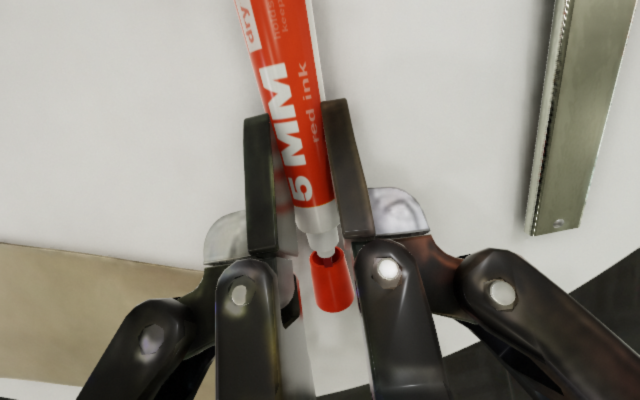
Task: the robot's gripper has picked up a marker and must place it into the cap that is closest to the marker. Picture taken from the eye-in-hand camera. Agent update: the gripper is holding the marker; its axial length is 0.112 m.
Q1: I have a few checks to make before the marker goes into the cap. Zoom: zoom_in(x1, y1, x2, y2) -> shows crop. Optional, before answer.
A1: zoom_in(270, 170, 410, 310)
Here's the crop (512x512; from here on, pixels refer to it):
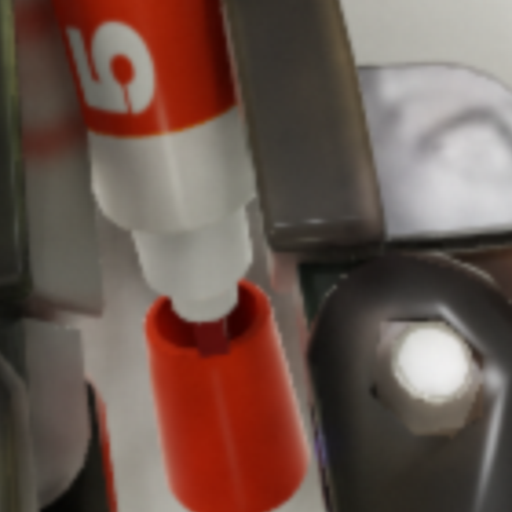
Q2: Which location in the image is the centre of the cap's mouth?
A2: (206, 312)
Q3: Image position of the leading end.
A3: (214, 346)
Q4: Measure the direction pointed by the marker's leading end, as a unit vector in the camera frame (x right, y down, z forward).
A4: [0.17, 0.87, 0.46]
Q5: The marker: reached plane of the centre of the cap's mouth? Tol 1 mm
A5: yes
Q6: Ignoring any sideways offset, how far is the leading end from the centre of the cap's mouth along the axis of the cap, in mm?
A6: 0.4 mm
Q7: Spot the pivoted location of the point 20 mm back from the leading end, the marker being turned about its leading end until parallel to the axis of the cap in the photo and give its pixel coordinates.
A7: (181, 186)
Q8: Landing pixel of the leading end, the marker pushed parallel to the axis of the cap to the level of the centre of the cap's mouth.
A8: (214, 348)
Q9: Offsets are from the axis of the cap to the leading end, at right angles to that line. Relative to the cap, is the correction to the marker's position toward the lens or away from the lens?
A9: Away from the lens
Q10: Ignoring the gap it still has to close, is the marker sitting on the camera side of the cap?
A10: Yes
